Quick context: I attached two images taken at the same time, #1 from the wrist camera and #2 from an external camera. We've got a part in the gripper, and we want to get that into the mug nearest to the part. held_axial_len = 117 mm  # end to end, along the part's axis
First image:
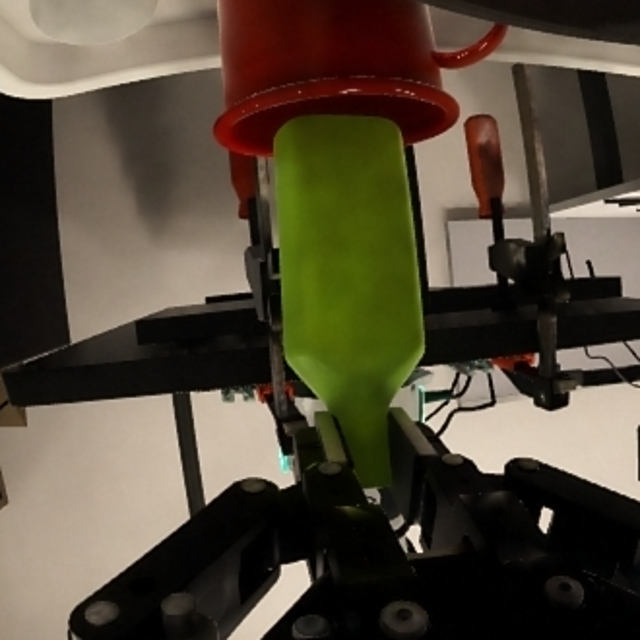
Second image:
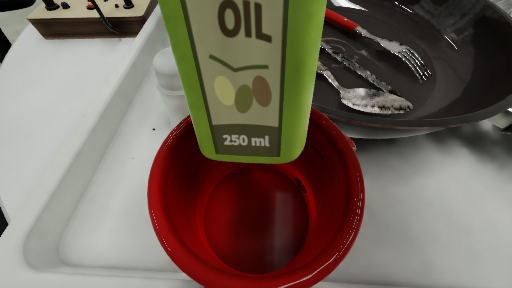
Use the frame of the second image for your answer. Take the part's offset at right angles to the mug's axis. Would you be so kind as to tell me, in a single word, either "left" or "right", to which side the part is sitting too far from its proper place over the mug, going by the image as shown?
left
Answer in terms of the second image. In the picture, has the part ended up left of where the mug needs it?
Yes
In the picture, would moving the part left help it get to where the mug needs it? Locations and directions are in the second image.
No
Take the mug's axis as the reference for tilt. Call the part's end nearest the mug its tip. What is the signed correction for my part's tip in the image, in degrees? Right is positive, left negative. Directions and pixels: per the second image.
-2°
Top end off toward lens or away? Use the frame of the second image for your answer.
away
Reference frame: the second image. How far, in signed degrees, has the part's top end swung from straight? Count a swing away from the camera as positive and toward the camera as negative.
+16°
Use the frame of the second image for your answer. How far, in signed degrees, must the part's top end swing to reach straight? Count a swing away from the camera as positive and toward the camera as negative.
-16°
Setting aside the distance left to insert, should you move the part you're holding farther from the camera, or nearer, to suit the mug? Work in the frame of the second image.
Nearer
